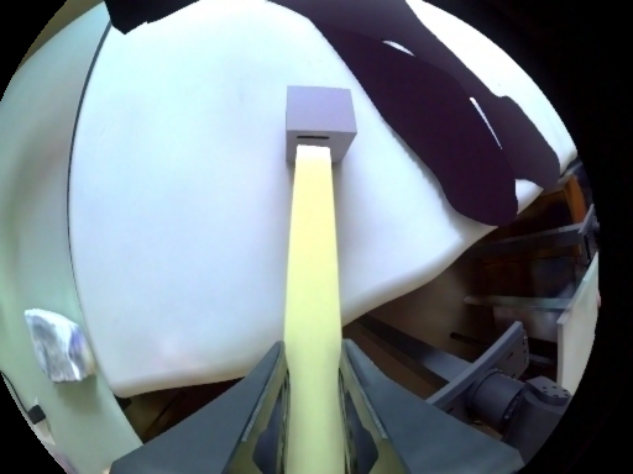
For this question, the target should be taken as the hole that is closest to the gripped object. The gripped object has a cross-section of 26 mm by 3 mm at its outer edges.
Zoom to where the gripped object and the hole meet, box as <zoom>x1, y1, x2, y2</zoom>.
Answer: <zoom>270, 80, 420, 230</zoom>
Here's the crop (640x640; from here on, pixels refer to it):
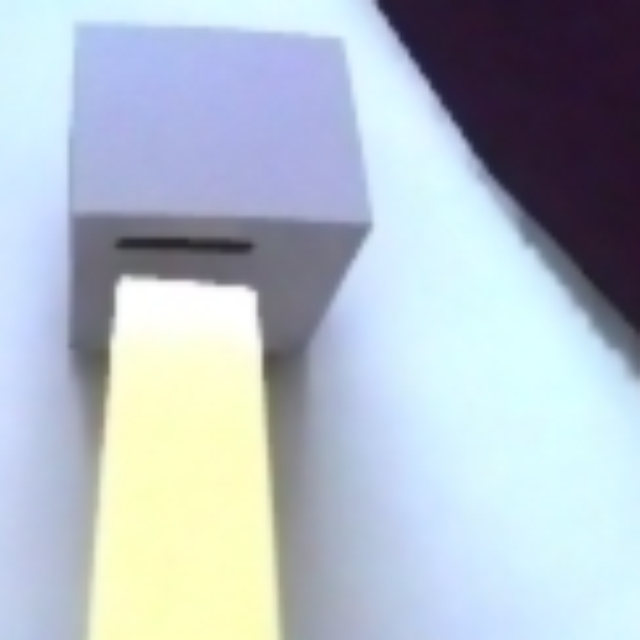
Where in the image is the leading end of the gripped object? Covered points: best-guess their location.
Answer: (187, 288)
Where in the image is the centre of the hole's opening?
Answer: (185, 244)
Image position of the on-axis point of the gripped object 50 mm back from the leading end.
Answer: (185, 469)
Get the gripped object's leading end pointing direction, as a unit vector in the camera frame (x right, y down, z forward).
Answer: [0.00, -0.82, 0.58]
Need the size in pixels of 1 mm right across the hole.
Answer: 5.1
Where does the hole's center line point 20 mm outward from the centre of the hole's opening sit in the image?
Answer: (190, 333)
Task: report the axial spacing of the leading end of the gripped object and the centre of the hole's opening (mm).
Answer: 12 mm
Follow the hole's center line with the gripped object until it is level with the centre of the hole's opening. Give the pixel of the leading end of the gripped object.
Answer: (184, 235)
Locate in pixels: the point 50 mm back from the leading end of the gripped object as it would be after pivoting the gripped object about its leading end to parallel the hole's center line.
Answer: (201, 542)
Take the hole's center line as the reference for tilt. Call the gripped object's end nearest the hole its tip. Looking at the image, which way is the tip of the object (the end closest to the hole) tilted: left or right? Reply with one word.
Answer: right
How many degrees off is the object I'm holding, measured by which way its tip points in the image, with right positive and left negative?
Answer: 2°
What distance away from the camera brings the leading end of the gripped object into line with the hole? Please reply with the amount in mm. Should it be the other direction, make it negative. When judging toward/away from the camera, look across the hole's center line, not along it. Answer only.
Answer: 4
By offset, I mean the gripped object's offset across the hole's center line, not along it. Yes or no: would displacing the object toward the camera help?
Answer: No
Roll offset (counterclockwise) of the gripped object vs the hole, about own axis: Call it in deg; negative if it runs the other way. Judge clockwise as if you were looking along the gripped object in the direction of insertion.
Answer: 0
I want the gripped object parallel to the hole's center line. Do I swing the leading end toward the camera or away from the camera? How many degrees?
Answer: Toward, 27°
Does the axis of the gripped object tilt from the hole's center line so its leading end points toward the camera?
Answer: No
